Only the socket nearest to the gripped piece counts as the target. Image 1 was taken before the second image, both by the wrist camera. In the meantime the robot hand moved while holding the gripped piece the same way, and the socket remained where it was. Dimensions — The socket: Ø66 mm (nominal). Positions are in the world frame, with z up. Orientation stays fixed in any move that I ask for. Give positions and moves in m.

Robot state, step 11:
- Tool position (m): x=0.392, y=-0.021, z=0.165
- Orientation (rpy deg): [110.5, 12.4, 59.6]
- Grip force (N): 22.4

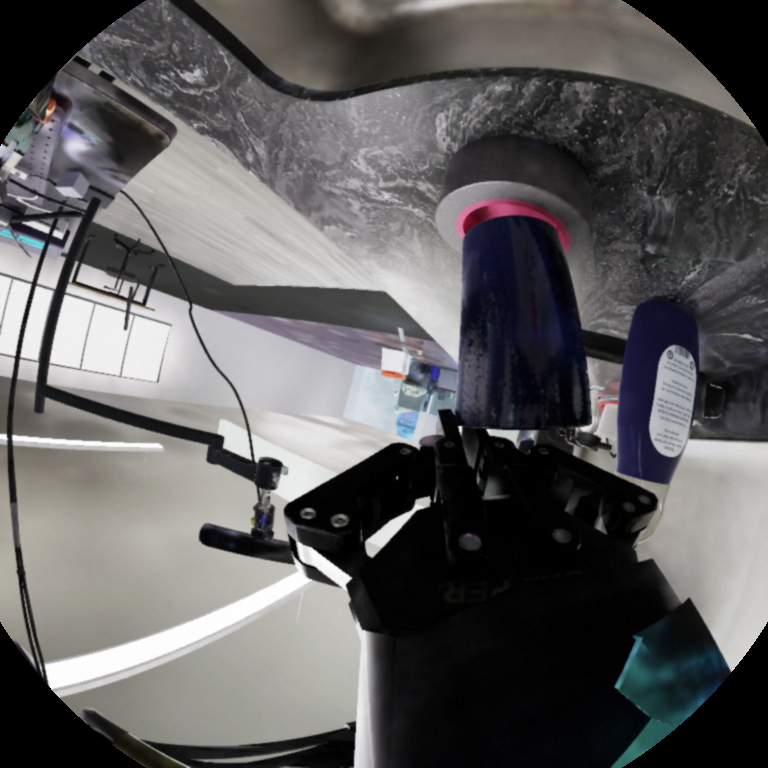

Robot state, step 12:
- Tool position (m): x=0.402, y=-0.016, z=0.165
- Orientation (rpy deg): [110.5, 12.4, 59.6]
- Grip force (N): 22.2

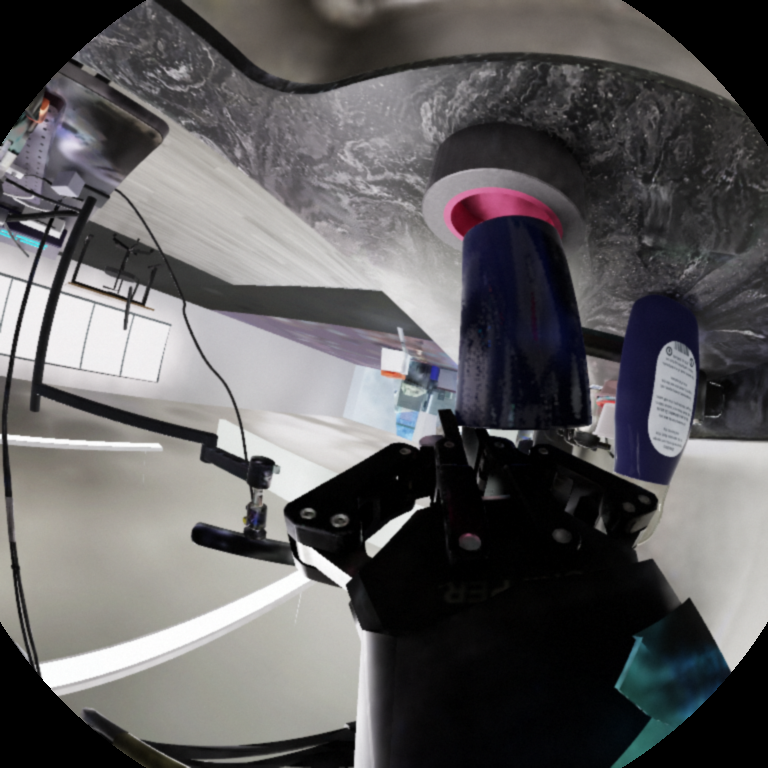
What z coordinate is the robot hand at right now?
0.165
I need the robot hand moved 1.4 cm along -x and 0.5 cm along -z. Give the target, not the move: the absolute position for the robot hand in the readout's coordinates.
x=0.388, y=-0.016, z=0.160
